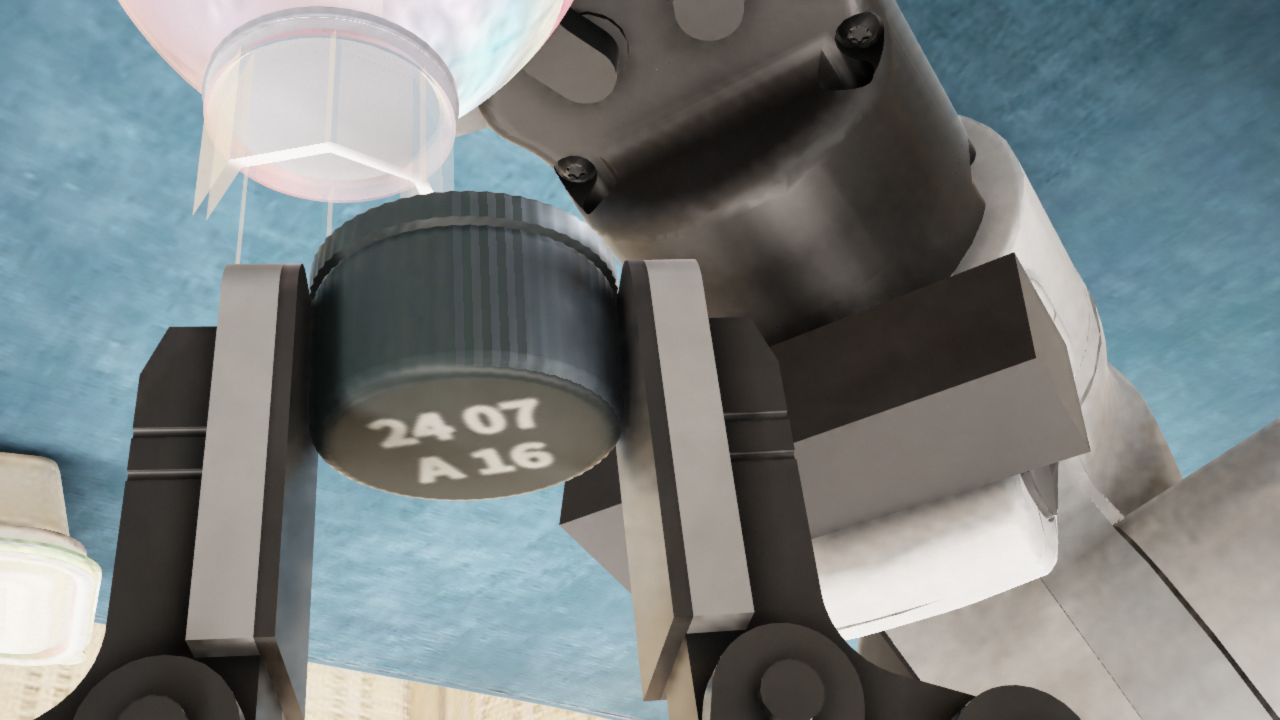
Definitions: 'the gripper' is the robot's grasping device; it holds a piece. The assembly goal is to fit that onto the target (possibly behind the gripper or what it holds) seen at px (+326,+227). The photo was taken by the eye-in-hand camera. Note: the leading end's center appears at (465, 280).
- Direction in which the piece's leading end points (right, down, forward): [-0.09, -0.87, 0.48]
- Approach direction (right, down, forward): [-0.08, -0.85, 0.53]
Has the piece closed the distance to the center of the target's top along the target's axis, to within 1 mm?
No
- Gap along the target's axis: 5.0 mm
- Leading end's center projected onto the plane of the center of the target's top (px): (464, 241)
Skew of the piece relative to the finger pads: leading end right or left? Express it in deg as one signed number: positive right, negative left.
0
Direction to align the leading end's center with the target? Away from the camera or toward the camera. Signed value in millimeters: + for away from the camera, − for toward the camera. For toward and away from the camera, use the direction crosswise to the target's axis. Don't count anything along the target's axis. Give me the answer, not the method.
-1.6
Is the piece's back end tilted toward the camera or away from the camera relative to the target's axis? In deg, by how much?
Away, 3 deg
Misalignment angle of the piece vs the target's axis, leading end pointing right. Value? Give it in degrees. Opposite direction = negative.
-1
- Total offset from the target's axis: 14.1 mm
